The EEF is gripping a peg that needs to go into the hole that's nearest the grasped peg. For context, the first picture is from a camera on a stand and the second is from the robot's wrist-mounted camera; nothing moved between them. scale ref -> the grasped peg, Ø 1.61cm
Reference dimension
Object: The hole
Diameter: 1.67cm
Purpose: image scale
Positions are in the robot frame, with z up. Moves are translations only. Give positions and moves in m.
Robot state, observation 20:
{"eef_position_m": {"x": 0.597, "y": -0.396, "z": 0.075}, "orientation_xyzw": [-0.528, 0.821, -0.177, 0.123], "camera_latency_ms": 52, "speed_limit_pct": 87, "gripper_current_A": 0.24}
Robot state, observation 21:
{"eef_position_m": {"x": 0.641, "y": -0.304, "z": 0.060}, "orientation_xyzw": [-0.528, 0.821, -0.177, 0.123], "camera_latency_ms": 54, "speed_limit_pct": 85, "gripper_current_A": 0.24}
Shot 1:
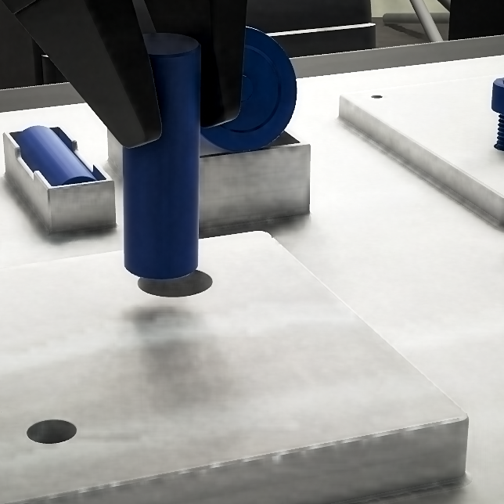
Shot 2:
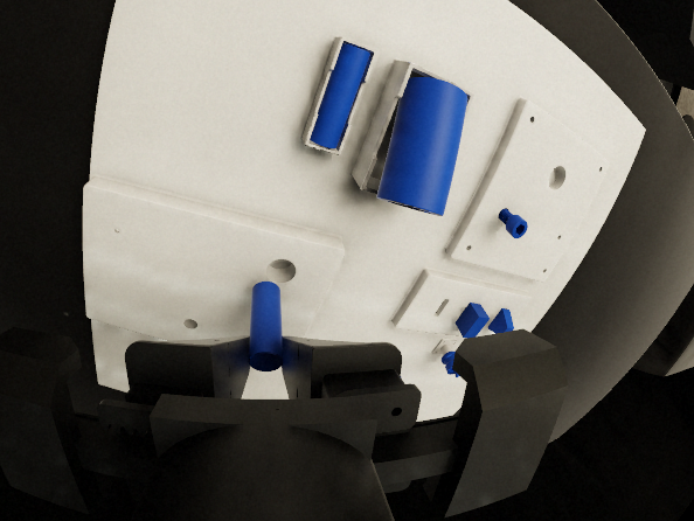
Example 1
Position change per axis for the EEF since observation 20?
{"x": 0.044, "y": 0.092, "z": -0.015}

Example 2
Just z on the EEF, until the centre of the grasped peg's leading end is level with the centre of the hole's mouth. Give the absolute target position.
{"x": 0.641, "y": -0.304, "z": 0.051}

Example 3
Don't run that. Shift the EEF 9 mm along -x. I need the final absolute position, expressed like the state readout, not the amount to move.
{"x": 0.632, "y": -0.304, "z": 0.060}
